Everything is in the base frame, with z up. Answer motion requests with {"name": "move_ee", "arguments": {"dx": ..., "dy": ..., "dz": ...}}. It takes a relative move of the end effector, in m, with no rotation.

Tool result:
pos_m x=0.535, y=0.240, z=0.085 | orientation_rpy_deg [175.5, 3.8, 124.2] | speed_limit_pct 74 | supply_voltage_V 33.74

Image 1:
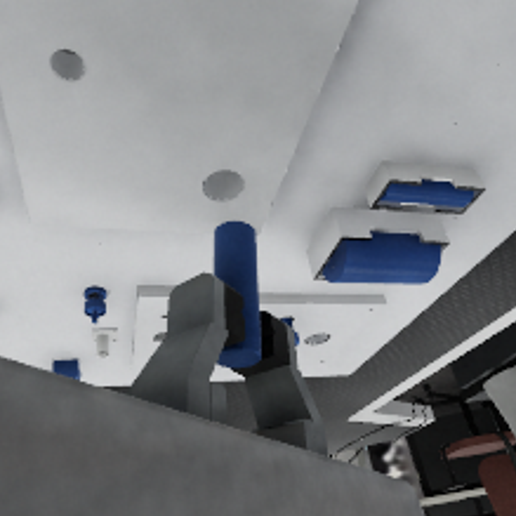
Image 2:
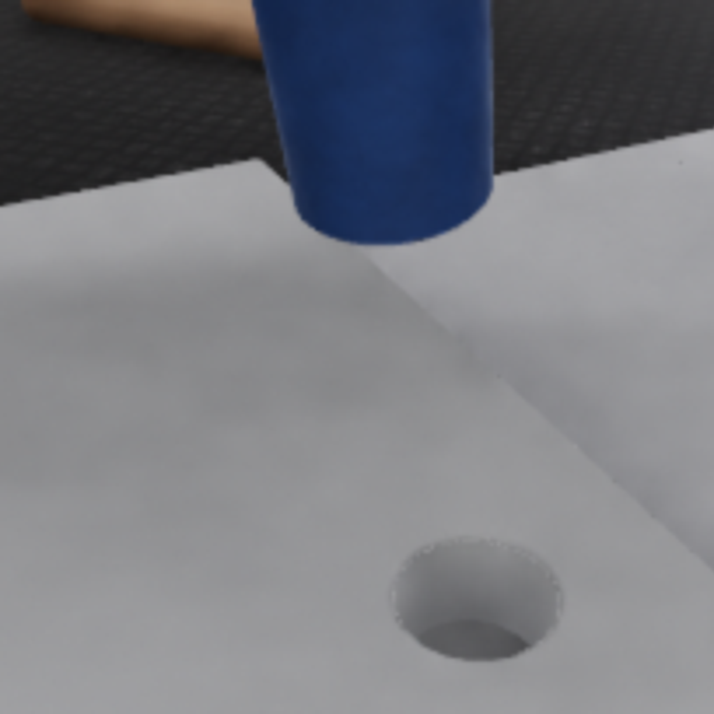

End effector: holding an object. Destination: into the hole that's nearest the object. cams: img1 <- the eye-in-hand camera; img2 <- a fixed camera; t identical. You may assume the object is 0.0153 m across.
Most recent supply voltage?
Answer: 33.74 V
